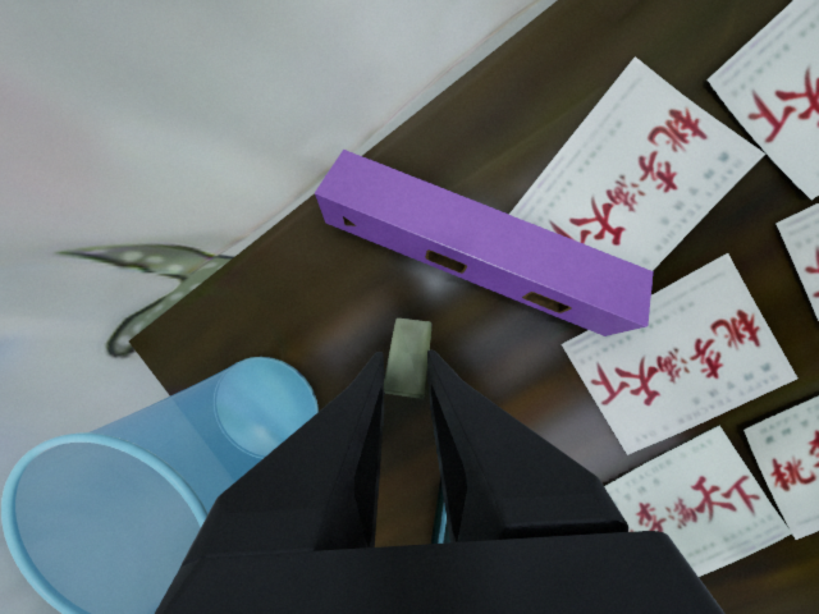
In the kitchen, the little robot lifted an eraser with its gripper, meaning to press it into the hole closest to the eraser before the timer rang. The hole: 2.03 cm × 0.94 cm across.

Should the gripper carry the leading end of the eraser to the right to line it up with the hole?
Yes
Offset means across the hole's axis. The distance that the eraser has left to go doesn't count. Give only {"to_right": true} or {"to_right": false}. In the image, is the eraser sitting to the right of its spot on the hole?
{"to_right": false}
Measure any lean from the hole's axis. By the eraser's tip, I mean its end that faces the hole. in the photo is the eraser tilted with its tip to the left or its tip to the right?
left
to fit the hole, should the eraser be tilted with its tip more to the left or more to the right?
right
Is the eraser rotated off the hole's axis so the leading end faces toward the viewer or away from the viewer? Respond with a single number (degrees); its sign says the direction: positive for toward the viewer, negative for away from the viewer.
-13
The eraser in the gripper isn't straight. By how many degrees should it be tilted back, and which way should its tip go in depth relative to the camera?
13°, tip toward the camera
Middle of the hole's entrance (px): [445, 262]
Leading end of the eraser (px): [414, 322]
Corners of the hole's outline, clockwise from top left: [429, 250], [465, 265], [460, 272], [426, 259]
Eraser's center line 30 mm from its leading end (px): [405, 381]
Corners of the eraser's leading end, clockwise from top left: [395, 316], [432, 321], [431, 327], [396, 323]
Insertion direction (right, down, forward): [0.37, -0.87, 0.31]
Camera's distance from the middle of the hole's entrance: 14.0 cm
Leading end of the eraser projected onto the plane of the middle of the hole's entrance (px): [438, 263]
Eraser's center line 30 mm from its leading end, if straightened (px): [390, 379]
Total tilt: 18°
